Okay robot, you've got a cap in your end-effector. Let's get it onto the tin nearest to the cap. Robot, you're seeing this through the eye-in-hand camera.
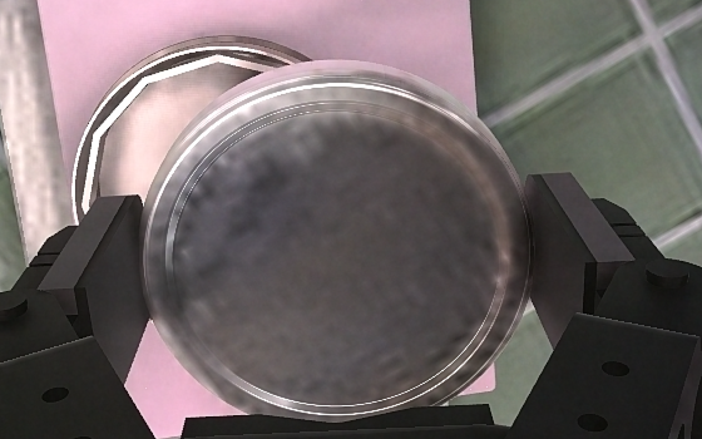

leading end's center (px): x=335, y=246
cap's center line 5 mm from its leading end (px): x=336, y=258
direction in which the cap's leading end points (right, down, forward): [0.01, -0.34, 0.94]
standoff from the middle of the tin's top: 28 mm
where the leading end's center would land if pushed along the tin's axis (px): x=333, y=200
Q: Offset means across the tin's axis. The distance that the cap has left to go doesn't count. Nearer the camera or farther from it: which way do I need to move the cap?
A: Farther from it.
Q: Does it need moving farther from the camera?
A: Yes.
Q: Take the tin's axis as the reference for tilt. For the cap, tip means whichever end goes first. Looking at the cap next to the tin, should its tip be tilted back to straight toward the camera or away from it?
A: Its tip should be tilted back away from the camera.
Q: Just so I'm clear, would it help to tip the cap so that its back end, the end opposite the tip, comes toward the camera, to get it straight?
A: Yes
